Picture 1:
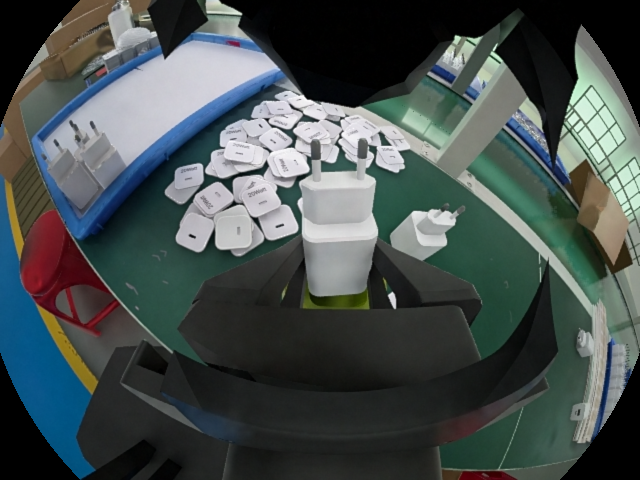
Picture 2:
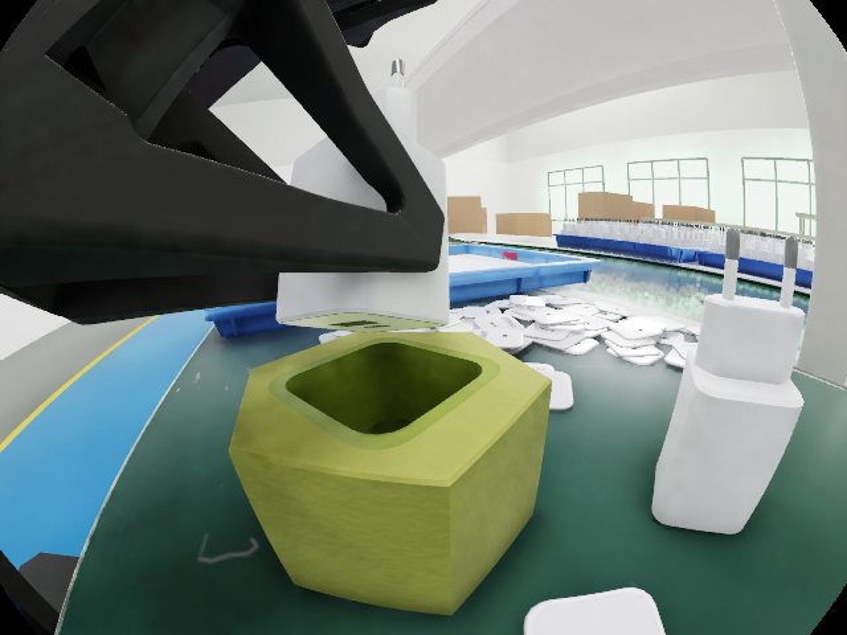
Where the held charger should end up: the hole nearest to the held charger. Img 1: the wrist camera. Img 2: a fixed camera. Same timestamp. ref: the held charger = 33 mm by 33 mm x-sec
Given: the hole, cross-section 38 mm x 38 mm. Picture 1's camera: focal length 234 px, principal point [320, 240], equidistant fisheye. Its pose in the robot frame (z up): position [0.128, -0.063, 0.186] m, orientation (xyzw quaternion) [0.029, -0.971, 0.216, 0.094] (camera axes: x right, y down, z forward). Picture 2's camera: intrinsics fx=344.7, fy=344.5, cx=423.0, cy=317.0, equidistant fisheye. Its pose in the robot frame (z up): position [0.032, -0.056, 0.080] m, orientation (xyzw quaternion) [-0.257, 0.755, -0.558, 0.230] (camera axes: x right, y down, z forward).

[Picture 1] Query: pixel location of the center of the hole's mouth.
[338, 277]
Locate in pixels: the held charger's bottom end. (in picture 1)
[335, 272]
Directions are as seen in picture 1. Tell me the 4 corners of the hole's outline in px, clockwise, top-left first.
[310, 248], [364, 253], [367, 307], [308, 305]
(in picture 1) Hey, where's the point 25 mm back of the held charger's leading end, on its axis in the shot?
[337, 242]
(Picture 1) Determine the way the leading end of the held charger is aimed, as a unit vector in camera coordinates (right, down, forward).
[0.03, 0.71, 0.71]
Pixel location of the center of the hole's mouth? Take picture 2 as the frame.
[382, 376]
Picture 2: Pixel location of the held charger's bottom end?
[361, 325]
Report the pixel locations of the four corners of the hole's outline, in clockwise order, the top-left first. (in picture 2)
[275, 382], [384, 339], [493, 365], [378, 444]
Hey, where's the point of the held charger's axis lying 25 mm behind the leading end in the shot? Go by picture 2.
[365, 225]
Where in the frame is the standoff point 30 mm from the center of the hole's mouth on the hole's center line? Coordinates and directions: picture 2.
[369, 247]
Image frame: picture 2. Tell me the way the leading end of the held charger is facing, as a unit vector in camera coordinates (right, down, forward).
[0.00, 0.99, -0.13]
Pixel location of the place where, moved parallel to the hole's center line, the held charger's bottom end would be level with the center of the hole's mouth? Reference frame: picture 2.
[367, 371]
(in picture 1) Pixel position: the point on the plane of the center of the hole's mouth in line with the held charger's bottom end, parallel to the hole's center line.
[331, 277]
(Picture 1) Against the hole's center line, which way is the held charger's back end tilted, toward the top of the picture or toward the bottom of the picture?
Up
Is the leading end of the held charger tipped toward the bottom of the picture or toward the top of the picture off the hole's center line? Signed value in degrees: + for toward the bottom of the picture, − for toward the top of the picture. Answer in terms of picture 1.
20
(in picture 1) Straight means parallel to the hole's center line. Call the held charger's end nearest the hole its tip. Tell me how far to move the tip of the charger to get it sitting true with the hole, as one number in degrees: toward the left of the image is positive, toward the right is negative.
12°
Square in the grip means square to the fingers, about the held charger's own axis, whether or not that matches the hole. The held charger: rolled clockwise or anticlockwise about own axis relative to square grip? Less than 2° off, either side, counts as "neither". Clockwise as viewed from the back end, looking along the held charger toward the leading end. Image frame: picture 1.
Anticlockwise
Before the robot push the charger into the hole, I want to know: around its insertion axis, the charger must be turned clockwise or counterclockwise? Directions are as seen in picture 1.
Clockwise
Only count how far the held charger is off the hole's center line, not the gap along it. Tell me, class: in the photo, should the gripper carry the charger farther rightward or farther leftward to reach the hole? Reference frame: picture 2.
It should carry it farther rightward.
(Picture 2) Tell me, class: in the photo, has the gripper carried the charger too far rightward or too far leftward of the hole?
It has carried it too far leftward.
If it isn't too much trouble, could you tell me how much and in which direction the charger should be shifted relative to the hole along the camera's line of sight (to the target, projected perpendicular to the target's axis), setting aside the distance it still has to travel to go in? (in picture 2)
3.9 mm toward the camera
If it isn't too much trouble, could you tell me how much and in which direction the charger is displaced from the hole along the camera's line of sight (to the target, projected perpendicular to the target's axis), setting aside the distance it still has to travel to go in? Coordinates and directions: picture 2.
3.9 mm away from the camera
